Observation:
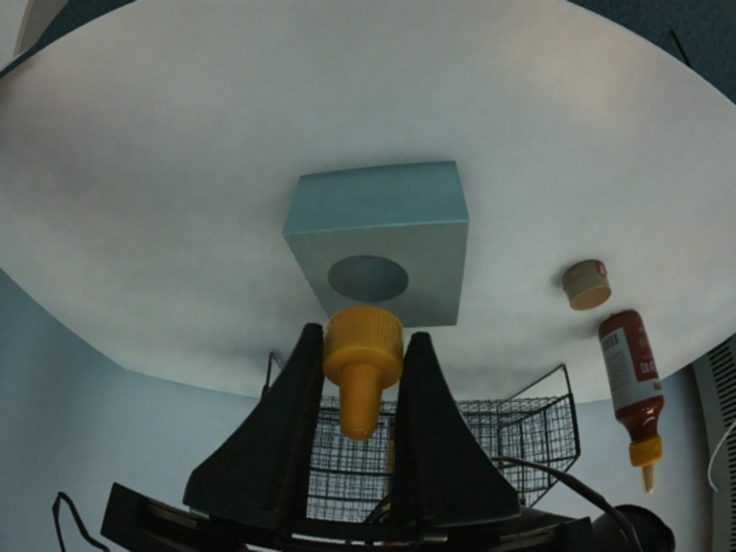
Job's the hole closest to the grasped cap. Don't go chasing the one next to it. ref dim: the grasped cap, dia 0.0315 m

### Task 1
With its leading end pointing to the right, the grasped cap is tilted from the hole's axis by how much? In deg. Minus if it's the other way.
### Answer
0
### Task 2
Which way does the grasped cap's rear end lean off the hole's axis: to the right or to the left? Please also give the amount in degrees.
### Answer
0°
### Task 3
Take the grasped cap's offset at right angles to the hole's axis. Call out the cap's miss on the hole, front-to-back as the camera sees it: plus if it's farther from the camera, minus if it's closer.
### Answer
-3.5 mm
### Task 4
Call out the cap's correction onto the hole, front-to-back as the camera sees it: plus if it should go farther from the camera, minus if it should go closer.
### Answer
+3.5 mm
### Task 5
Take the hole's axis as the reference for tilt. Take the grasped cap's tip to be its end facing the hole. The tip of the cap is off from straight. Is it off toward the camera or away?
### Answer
away
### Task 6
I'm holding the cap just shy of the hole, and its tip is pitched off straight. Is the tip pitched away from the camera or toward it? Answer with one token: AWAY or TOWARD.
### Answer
AWAY
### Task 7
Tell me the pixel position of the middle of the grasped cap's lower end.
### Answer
(364, 332)
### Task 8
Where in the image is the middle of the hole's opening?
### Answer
(368, 280)
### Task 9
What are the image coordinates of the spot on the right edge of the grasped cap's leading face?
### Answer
(403, 334)
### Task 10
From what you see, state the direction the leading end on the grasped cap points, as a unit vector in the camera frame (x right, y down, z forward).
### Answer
[0.05, -0.62, 0.78]
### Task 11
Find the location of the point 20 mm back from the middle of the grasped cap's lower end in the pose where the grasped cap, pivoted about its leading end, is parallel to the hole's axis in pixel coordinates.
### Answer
(361, 379)
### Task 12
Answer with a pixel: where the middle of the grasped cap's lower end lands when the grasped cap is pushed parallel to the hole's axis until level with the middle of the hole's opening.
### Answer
(368, 276)
